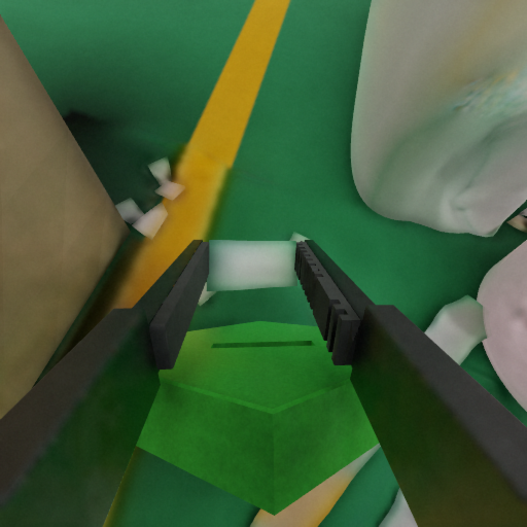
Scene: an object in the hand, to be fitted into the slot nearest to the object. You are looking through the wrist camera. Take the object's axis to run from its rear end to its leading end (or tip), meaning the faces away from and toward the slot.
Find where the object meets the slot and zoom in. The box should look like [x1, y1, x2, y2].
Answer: [120, 150, 360, 390]
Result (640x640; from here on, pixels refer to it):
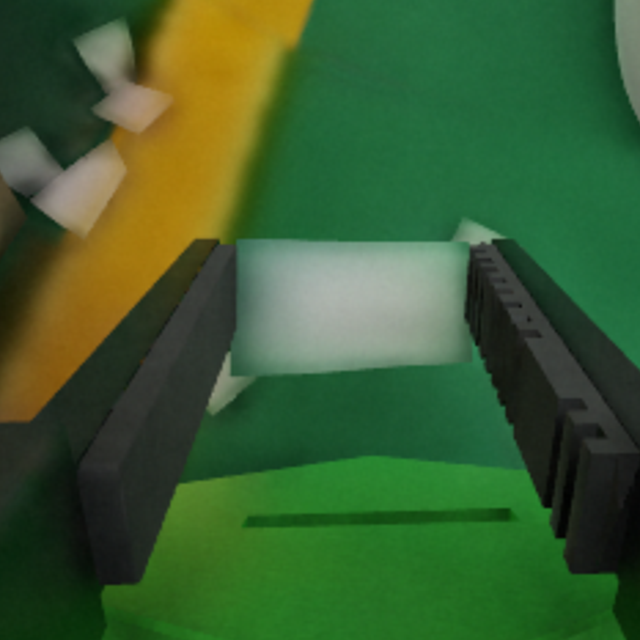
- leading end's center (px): (354, 372)
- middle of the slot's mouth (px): (380, 518)
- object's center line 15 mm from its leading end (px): (352, 276)
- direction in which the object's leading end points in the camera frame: [0.02, 1.00, -0.06]
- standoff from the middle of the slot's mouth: 22 mm
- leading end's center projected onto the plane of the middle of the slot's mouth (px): (356, 514)

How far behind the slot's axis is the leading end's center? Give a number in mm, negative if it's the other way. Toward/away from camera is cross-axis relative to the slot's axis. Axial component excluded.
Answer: 2

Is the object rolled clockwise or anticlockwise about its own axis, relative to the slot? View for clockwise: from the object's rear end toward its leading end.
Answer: anticlockwise

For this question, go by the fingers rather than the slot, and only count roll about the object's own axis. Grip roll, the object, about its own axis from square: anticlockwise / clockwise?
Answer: anticlockwise

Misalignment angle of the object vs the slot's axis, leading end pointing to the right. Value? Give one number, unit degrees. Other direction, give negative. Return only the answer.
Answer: 0.3
